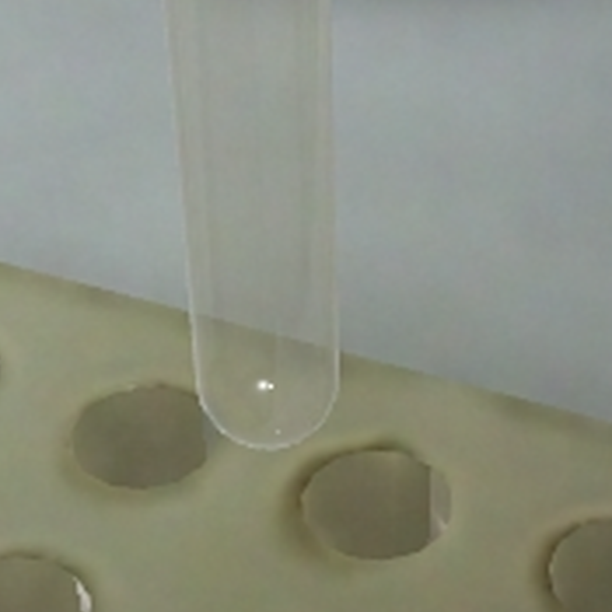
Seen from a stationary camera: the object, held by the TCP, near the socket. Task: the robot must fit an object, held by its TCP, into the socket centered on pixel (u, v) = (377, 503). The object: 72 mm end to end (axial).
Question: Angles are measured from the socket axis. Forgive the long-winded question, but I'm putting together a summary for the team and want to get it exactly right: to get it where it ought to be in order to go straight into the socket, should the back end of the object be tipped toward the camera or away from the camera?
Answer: Toward
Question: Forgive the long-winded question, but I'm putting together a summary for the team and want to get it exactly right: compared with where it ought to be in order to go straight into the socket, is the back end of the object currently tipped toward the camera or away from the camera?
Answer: Away
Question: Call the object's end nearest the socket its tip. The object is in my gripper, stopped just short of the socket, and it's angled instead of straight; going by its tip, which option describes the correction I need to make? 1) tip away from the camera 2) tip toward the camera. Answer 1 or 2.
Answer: 1
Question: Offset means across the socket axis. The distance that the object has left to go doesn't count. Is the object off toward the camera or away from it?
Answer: away
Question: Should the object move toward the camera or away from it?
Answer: toward
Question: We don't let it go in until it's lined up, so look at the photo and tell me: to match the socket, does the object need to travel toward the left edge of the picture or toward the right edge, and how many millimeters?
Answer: Toward the right edge, 8.5 mm
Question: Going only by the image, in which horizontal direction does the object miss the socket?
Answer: Leftward
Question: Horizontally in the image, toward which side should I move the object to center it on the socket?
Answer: The right.
